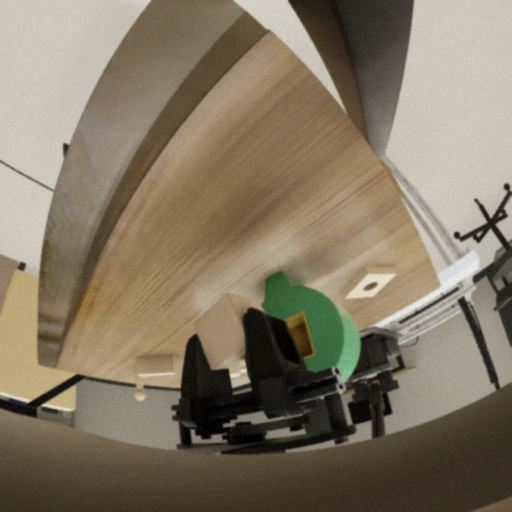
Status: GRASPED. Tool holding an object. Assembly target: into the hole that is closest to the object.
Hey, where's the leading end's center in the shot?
[251, 333]
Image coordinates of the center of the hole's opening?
[288, 341]
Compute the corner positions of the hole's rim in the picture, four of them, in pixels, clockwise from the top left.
[266, 329], [302, 313], [313, 353], [274, 367]
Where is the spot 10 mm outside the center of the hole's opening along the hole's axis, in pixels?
[281, 339]
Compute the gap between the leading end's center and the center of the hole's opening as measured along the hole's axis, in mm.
40
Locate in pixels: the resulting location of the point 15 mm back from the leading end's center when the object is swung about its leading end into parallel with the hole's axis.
[234, 329]
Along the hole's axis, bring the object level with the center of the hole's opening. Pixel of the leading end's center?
[286, 342]
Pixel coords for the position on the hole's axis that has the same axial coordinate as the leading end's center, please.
[254, 331]
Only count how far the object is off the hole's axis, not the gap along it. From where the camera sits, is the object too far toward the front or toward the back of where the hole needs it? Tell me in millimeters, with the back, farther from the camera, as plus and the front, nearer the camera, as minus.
+1 mm
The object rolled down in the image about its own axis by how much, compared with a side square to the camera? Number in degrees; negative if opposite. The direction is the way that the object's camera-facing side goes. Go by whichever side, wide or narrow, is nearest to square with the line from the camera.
-34
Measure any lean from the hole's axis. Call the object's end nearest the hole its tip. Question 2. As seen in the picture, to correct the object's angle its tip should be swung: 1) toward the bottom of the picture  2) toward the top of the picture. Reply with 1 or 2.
1
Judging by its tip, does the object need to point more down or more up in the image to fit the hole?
down
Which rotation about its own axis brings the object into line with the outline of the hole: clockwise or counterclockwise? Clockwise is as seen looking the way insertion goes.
Clockwise
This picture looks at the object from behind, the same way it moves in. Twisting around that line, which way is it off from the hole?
Counterclockwise.
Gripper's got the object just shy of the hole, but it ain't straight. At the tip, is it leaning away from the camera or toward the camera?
Away
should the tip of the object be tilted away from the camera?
no
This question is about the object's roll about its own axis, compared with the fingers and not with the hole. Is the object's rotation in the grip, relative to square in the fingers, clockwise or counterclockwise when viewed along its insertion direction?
Counterclockwise
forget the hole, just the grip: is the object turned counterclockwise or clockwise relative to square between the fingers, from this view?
counterclockwise
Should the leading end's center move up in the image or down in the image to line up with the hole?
Up
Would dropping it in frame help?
No
